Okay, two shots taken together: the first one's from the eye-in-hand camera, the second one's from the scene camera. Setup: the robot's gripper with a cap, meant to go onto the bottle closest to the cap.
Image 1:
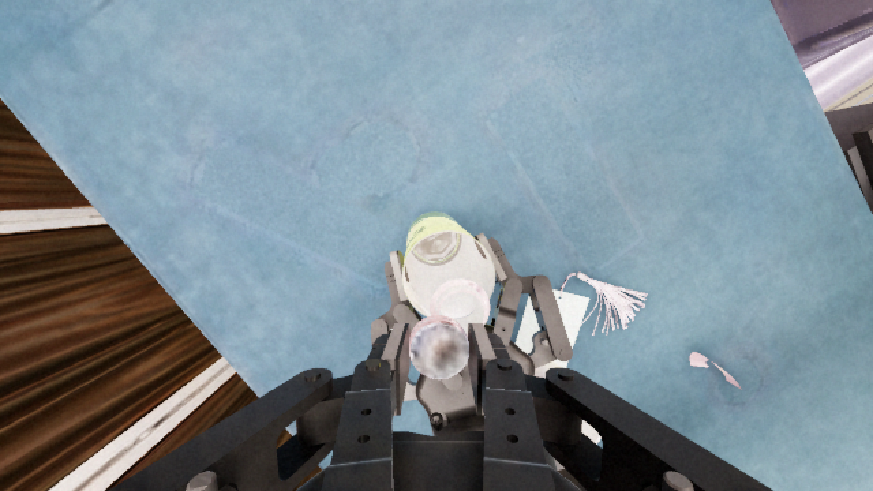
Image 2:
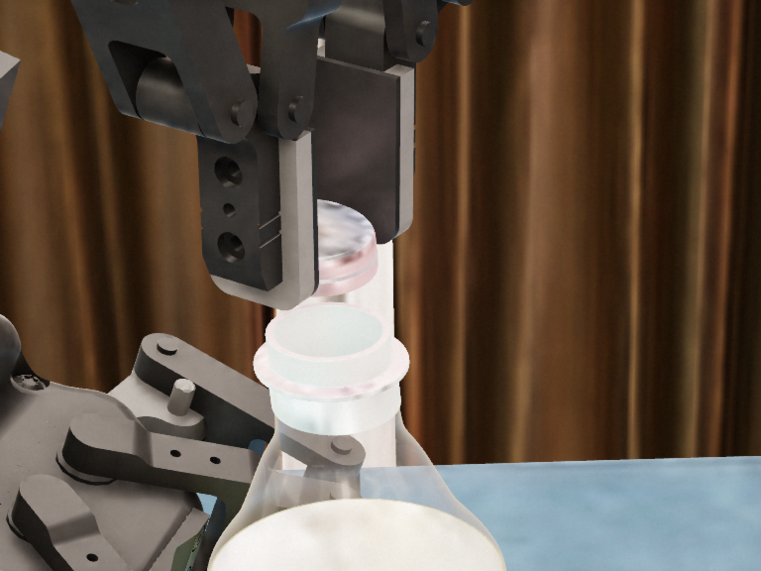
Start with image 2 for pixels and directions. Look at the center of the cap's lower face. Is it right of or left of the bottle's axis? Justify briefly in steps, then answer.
Leading end at (308, 263), bottle at (327, 330)
Gap along the axis ≈ 6.4 mm
Pushed straight on, it lands at (308, 291)
Its miss has a component of 17.6 px left
Scale that way ≈ 4.99 px/mm
Offset = 17.6 / 4.99 = 3.5 mm
=> left

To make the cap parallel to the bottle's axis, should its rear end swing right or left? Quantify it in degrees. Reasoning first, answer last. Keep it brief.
Leading end at (308, 263)
10 mm back along its center line: (310, 219)
If it were straight, that would be at (306, 218)
The difference has a component of 3.7 px right
At about 4.99 px/mm, that's 3.7 / 4.99 = 0.7 mm
Its rear end leans asin(0.7 / 10) = 4° that way, so its leading end points left
=> left, 4 degrees

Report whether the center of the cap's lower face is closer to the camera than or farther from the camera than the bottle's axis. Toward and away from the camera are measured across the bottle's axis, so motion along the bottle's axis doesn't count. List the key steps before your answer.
Image 2: leading end at (308, 263), bottle at (327, 330)
Image 1: leading end at (438, 343), bottle at (461, 313)
Let g be the gap along the axis, d the offset away from image 2's camera, and s the offset to the right in image 2
s ≈ -3.5 mm
In image 2 it looks 13.6 mm out along the axis: 0.88 g + 0.48 d = 13.6
In image 1 it looks -14.1 mm across the axis (right is positive): -0.92 d - 0.38 s = -14.1
Solving: g = 6.3 mm, d = 16.8 mm
=> farther

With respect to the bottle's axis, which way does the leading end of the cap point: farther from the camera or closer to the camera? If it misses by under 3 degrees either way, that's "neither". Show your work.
If it were straight, the cap would be seen about 63° from end-on
It's seen about 61° from end-on
Its rear end leans 63 - 61 = 2° closer to the camera, so its leading end points farther from the camera
=> neither
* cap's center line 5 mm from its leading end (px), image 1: (438, 347)
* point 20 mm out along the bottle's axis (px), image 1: (465, 330)
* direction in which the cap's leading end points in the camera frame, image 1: [0.01, -0.08, 1.00]
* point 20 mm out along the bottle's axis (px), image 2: (325, 239)
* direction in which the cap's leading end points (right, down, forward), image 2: [-0.06, 0.87, 0.49]
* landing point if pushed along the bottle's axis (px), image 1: (438, 337)

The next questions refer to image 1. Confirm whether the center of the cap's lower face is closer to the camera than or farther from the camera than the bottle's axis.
farther

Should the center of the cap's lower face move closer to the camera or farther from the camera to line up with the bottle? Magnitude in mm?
closer, 11.2 mm
